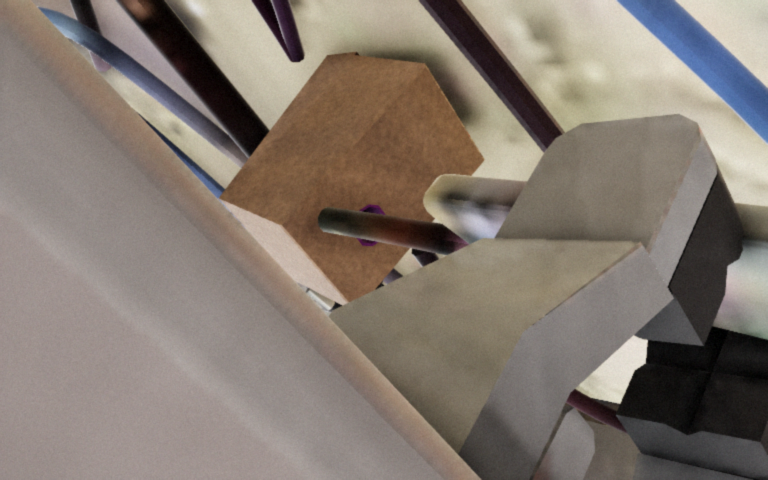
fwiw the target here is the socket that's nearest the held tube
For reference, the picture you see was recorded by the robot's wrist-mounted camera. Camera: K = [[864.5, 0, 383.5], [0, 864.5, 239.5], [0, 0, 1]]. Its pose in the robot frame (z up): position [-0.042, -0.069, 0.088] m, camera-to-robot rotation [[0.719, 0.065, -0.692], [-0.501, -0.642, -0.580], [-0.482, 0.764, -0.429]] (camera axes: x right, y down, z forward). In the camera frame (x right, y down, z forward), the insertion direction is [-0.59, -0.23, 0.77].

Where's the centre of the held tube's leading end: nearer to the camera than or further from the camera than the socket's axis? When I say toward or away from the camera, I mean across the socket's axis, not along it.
nearer
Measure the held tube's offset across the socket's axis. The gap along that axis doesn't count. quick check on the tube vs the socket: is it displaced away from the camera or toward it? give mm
toward the camera, 13.4 mm
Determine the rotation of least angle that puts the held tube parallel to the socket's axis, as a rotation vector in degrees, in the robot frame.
[1, -4, -4]
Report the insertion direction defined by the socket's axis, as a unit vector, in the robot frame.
[-0.98, 0.00, -0.22]
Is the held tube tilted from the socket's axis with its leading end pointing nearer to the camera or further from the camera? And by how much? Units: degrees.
further, 2°
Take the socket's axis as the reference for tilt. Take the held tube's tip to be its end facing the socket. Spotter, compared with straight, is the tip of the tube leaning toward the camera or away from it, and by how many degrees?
Away from the camera, 2°
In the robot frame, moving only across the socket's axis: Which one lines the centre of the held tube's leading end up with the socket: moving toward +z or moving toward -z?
-z
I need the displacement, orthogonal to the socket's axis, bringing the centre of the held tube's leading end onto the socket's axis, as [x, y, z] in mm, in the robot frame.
[1.7, -11.3, -7.3]
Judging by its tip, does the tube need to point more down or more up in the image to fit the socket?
up
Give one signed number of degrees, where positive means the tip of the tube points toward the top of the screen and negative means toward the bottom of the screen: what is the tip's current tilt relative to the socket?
-6
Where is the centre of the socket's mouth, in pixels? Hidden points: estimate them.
[370, 225]
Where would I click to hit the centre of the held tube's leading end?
[327, 219]
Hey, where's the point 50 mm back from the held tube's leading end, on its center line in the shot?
[508, 255]
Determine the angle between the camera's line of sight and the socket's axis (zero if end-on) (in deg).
38°
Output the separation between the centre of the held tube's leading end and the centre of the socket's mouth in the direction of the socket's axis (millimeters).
3.4 mm
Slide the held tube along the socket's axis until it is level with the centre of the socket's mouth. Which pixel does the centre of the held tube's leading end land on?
[318, 215]
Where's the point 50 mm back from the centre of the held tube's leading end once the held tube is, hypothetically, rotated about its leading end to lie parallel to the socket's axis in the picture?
[504, 288]
